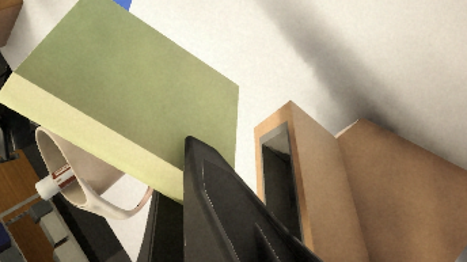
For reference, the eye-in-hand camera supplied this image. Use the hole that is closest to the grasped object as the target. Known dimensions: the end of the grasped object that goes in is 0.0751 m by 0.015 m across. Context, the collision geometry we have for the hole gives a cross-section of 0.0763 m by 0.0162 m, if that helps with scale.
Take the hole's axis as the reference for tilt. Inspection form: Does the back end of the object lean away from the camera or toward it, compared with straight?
The back end leans 5° away from the camera.
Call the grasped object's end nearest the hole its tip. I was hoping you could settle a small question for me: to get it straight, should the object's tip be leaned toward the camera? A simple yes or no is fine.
No
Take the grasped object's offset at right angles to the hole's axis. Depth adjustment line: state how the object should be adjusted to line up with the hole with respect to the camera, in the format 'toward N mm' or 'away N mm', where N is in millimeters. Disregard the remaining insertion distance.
toward 3.3 mm
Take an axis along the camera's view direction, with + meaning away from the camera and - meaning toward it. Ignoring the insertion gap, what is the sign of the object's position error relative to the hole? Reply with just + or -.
+
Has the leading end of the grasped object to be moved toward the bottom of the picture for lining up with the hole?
yes
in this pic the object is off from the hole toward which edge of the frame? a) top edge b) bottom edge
a
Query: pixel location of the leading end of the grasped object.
(225, 142)
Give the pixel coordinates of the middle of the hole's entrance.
(279, 195)
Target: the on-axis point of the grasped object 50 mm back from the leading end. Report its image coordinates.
(122, 70)
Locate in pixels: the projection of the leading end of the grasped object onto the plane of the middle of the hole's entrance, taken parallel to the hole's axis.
(281, 184)
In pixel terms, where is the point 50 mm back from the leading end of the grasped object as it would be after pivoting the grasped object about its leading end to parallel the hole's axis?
(125, 69)
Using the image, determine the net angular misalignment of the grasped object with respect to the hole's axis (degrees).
6°
